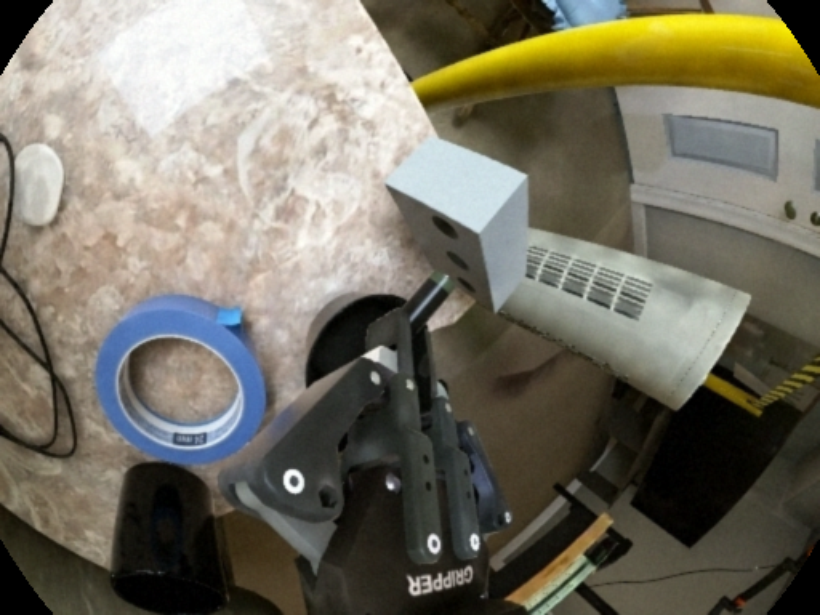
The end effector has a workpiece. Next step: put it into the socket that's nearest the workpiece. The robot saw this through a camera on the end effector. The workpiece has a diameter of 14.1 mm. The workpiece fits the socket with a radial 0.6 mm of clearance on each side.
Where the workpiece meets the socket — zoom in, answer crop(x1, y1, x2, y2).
crop(390, 190, 560, 360)
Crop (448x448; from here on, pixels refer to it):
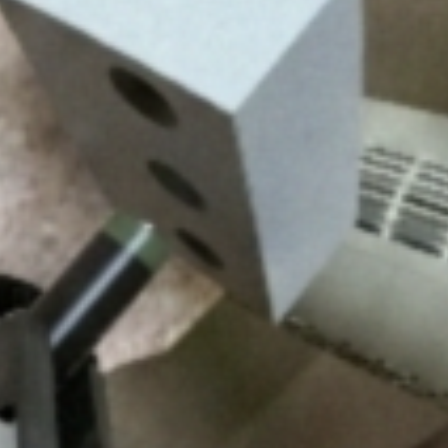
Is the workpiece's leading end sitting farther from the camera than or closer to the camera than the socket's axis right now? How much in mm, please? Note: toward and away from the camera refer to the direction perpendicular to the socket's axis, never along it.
Hard to tell from this view: somewhere between 17.0 mm closer and 4.0 mm closer. I'd look again from closer, or from another side.
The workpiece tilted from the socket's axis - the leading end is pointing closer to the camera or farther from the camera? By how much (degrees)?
2° closer
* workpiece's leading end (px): [147, 226]
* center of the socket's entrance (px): [176, 185]
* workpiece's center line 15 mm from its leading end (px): [97, 287]
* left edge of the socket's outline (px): [147, 161]
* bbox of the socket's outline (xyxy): [147, 159, 206, 210]
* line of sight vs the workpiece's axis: 80°
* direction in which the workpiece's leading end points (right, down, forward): [0.64, -0.77, 0.03]
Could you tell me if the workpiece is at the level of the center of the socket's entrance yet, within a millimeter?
no
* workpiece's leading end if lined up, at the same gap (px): [138, 230]
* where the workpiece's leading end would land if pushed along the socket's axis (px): [186, 179]
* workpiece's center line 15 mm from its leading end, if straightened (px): [97, 286]
